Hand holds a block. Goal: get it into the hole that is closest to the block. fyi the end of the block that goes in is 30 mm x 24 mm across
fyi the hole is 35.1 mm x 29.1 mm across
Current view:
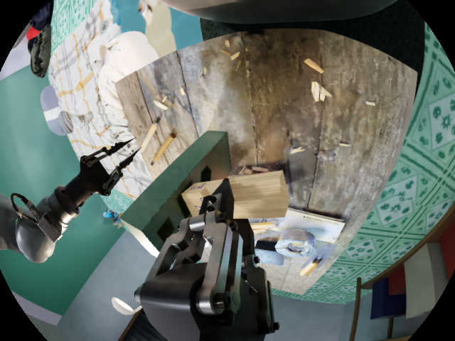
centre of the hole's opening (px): (188, 200)
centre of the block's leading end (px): (193, 200)
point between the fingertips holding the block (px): (232, 191)
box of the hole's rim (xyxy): [176, 181, 197, 219]
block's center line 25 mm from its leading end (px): (210, 199)
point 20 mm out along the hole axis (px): (203, 205)
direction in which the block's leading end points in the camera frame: [-0.83, 0.15, 0.54]
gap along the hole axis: 7.3 mm
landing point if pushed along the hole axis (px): (188, 198)
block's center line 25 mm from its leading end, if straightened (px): (213, 205)
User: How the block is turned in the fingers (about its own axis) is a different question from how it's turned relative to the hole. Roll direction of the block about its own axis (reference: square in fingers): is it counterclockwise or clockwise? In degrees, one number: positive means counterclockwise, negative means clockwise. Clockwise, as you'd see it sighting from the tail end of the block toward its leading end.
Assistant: -11
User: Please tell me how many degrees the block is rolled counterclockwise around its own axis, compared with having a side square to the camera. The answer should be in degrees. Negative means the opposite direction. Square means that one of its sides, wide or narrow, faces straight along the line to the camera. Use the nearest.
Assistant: 30
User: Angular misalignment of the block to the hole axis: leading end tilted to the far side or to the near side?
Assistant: far side
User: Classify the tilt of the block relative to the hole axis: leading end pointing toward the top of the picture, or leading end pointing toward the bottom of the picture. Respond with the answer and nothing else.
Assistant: down
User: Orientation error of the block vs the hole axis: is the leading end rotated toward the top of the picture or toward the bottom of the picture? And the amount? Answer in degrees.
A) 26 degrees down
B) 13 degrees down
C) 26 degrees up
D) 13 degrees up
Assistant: B
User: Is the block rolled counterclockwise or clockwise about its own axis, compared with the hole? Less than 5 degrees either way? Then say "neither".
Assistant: clockwise
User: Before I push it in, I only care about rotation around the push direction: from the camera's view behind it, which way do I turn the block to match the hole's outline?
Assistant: Counterclockwise
